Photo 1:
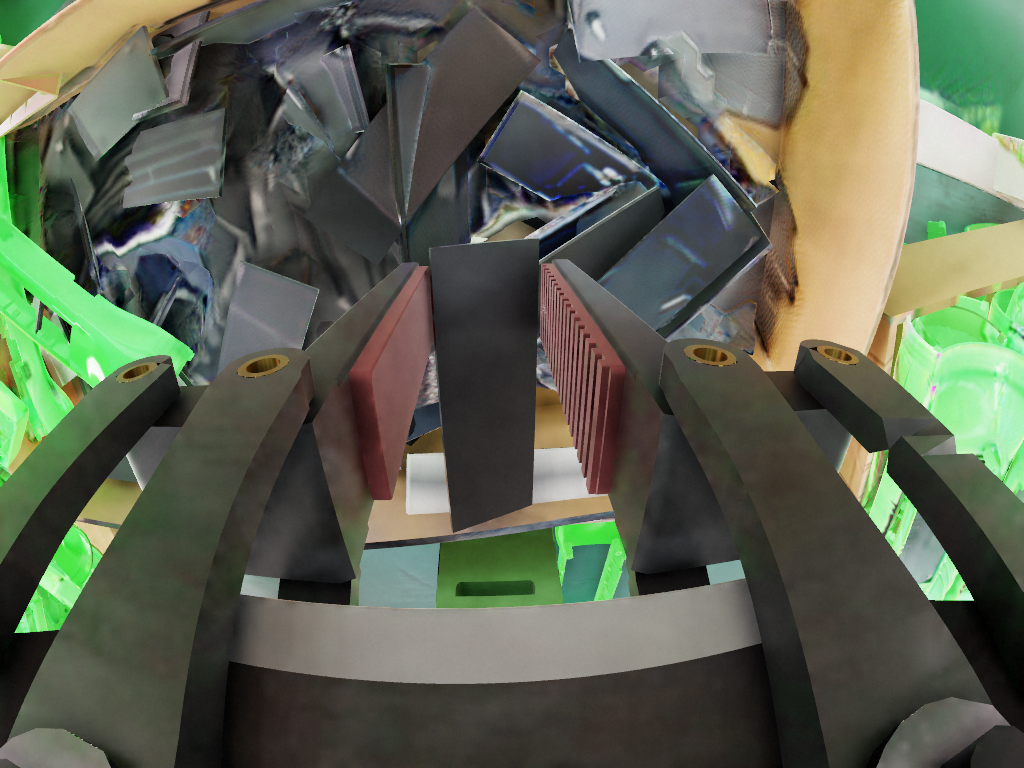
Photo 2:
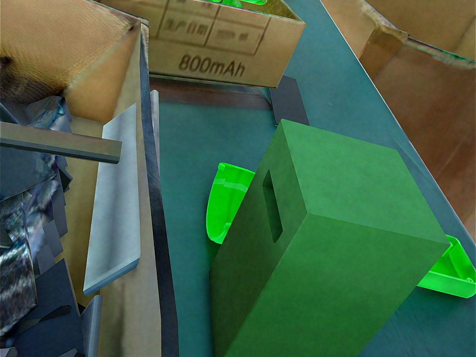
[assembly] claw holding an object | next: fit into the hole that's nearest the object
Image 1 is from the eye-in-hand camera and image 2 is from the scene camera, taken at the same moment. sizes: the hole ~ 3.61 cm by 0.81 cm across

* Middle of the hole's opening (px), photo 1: (495, 588)
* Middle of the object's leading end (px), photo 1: (492, 516)
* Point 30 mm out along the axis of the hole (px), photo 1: (493, 548)
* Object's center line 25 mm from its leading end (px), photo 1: (490, 459)
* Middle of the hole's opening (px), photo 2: (271, 205)
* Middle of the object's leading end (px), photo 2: (120, 152)
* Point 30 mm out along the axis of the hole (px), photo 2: (195, 188)
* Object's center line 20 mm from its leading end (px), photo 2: (59, 142)
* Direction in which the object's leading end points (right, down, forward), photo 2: [0.96, 0.15, 0.23]
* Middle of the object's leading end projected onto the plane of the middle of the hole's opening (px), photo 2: (279, 189)
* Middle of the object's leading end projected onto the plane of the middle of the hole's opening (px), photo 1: (495, 603)
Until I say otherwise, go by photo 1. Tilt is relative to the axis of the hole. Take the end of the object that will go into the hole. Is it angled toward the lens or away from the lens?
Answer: Toward the lens
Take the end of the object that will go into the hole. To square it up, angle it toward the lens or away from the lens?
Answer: Away from the lens
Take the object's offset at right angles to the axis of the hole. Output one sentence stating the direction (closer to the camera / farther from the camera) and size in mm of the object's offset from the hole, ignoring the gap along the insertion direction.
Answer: The object is 8 mm closer to the camera.
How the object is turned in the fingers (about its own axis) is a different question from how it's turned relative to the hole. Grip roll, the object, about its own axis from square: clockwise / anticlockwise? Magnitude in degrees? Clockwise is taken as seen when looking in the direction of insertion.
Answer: 25° anticlockwise
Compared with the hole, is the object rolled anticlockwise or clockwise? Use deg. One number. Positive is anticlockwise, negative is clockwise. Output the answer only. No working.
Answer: 26
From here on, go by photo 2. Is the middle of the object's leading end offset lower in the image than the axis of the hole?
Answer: No
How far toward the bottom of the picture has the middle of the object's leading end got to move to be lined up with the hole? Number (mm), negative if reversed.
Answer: 6
